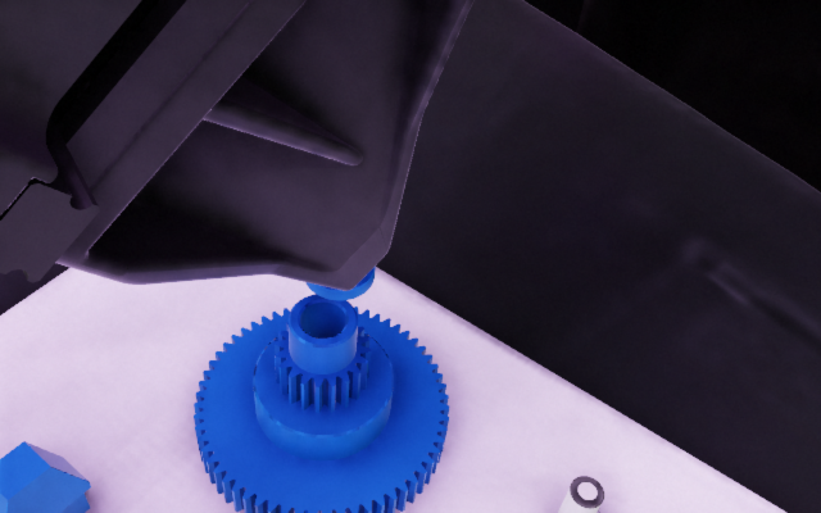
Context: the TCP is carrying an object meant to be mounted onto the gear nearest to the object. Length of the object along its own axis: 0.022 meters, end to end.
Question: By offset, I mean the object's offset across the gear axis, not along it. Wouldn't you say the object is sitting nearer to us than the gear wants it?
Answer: Yes
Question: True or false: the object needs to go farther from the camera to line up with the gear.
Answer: True
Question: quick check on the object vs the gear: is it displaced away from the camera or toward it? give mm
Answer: toward the camera, 1 mm
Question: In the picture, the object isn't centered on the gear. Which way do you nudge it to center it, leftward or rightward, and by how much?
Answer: Leftward, 3 mm
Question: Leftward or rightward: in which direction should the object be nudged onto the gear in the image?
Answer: Leftward
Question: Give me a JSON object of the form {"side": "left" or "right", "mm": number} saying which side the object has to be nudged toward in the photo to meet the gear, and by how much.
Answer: {"side": "left", "mm": 3}
